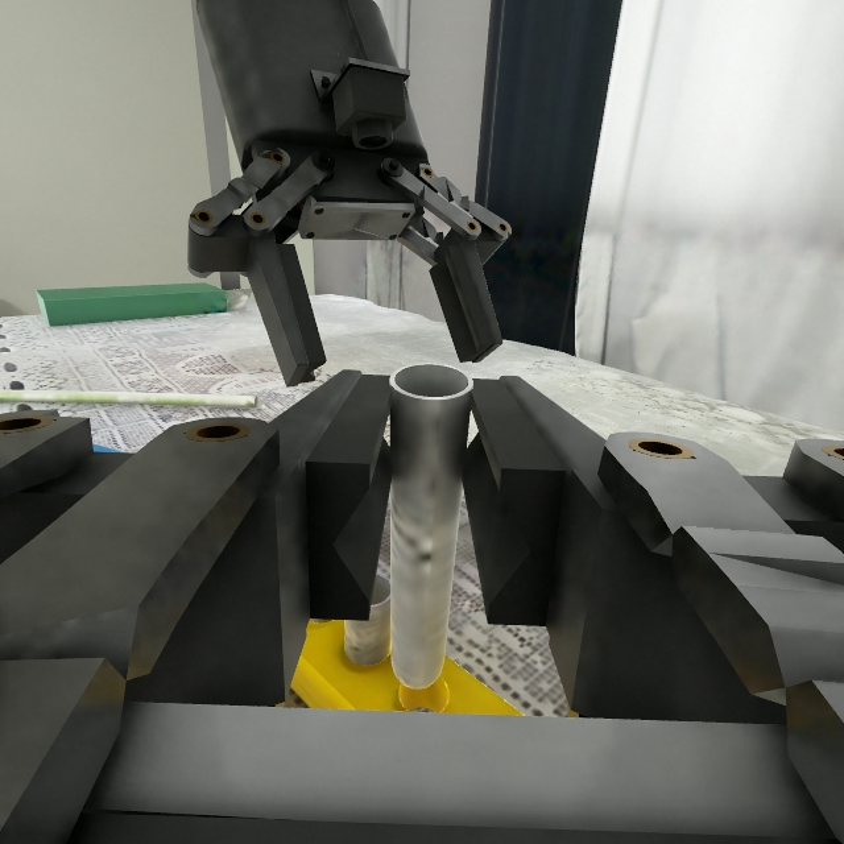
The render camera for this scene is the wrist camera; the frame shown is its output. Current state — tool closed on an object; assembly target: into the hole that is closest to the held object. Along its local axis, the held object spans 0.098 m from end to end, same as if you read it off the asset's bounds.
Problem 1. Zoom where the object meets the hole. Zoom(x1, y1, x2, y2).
zoom(250, 440, 590, 780)
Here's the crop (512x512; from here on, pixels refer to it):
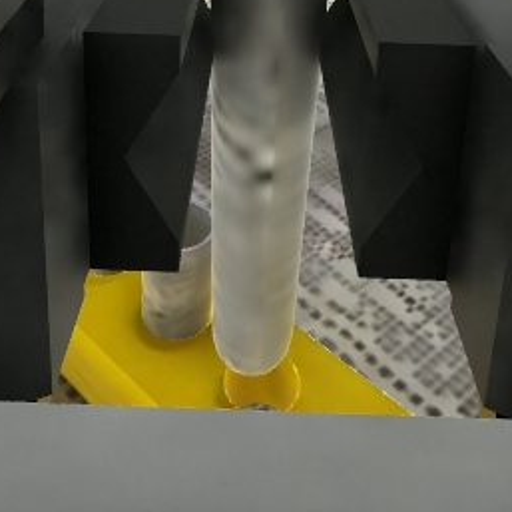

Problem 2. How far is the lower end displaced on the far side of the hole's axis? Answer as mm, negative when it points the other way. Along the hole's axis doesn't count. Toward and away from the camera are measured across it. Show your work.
Lower end at x=251, y=347, hole at x=262, y=381
Gap along the axis ≈ 17.8 mm
Pushed straight in, it lands at x=247, y=409
Its miss has a component of 29.0 px to the near side
Scale that way ≈ 4.25 px/mm
Offset = 29.0 / 4.25 = 6.8 mm
Answer: -6.8

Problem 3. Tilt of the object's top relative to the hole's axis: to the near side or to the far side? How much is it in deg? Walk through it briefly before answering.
If it were straight, the object would be seen about 40° from end-on
It's seen about 32° from end-on
Its top leans 40 - 32 = 8° to the near side, so its lower end points to the far side
Answer: 8° to the near side
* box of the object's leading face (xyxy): [218, 317, 284, 379]
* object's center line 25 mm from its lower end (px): x=255, y=266
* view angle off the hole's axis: 38°
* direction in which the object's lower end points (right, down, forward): [-0.04, 0.86, 0.51]
